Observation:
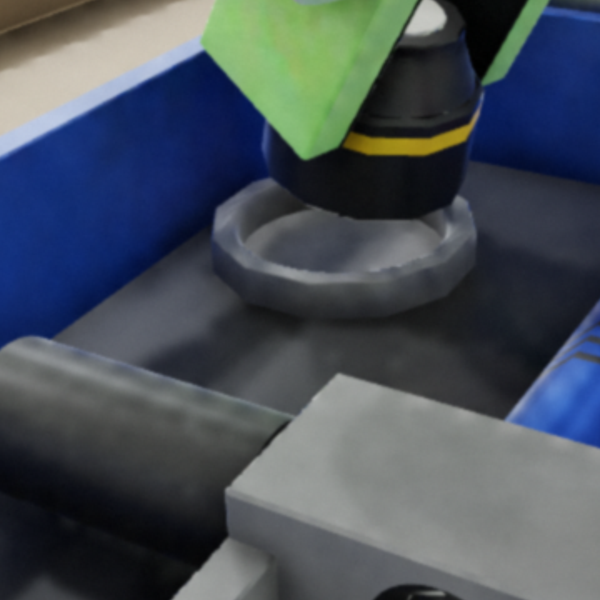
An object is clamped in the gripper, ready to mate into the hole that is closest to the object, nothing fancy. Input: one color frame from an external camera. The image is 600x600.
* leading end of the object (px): (362, 167)
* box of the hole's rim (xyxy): [236, 174, 450, 270]
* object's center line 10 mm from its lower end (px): (373, 106)
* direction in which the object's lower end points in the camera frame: [-0.13, 0.84, 0.53]
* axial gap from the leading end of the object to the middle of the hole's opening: 9.6 mm
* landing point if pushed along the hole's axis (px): (363, 227)
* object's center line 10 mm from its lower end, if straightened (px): (361, 101)
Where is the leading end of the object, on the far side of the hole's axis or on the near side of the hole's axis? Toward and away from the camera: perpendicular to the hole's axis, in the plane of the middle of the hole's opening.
near side
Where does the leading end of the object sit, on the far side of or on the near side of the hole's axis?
near side
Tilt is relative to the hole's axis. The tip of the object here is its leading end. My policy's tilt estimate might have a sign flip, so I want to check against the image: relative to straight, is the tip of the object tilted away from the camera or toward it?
The tip is tilted away from the camera.
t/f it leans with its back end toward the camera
true
